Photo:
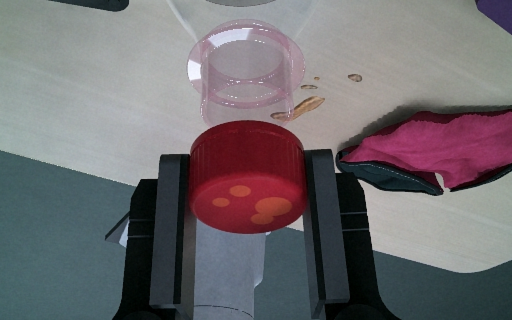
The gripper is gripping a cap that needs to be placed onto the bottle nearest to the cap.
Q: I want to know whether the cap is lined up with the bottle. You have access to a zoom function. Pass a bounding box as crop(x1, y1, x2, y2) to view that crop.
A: crop(140, 60, 330, 250)
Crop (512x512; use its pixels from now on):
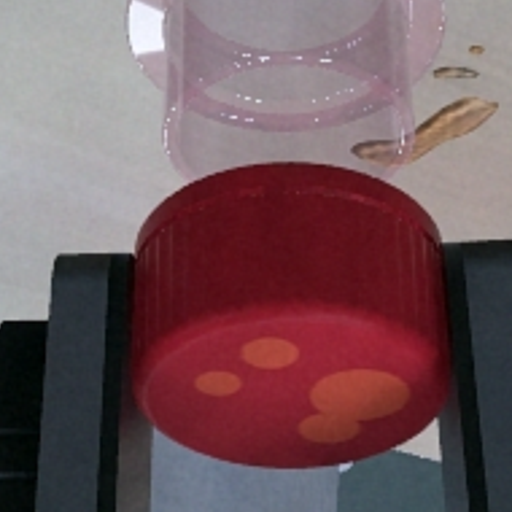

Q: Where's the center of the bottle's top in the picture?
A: (289, 142)

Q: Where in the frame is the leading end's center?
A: (289, 257)

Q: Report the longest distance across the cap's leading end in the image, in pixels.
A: 308 px

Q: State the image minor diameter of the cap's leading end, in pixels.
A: 179 px

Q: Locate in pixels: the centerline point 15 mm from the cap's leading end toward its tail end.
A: (289, 394)

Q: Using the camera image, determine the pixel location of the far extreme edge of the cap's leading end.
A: (290, 340)

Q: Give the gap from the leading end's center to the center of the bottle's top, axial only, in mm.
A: 11.4 mm

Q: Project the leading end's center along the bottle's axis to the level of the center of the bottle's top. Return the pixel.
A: (288, 162)

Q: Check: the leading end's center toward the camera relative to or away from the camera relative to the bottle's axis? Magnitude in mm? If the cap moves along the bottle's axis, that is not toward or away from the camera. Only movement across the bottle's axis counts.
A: away, 3.3 mm

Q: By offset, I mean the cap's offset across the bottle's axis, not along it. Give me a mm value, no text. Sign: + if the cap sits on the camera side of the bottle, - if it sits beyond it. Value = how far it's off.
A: -3.3

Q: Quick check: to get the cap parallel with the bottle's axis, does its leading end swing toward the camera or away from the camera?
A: toward

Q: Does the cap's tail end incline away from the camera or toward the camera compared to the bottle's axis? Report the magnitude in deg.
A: toward, 2.3 deg
